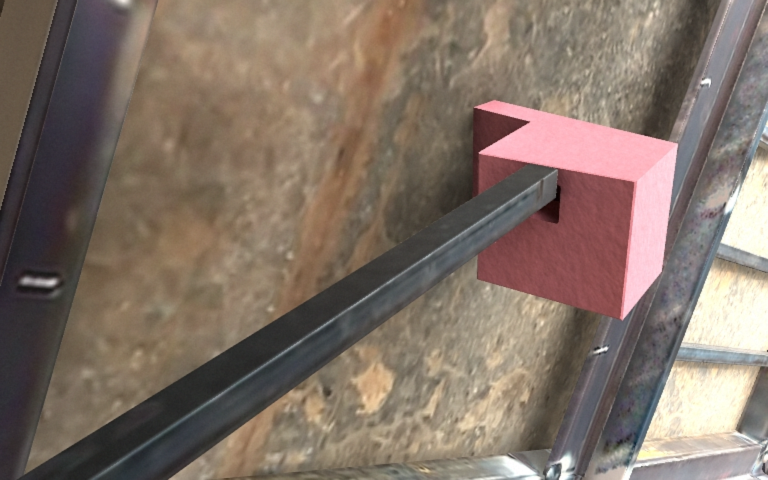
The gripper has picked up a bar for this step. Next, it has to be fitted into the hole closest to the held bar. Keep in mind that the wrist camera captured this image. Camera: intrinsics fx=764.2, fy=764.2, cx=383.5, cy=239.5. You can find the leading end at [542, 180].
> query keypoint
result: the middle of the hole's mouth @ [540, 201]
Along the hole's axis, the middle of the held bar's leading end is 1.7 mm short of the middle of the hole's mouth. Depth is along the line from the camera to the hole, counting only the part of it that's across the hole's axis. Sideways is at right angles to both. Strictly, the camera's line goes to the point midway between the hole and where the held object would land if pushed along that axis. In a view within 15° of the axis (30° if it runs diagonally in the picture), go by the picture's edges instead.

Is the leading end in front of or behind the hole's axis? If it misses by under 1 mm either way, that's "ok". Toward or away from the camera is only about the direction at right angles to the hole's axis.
in front

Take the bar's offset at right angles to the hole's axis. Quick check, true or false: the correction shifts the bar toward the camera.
False

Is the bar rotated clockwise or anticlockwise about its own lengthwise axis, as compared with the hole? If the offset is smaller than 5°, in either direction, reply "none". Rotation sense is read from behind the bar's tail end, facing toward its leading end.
none

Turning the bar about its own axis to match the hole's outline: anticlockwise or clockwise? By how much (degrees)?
anticlockwise, 1°

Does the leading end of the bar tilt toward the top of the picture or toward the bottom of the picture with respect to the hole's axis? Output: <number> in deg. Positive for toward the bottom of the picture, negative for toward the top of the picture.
1

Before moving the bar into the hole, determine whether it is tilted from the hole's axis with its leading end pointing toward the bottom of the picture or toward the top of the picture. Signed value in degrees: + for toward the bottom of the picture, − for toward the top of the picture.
1
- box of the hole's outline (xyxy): [520, 178, 560, 224]
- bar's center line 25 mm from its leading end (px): [508, 203]
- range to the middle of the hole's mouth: 27.6 cm
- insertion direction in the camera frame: [0.58, -0.37, 0.72]
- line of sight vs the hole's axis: 33°
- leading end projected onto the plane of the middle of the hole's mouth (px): [544, 178]
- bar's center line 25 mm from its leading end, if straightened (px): [509, 204]
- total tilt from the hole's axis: 1°
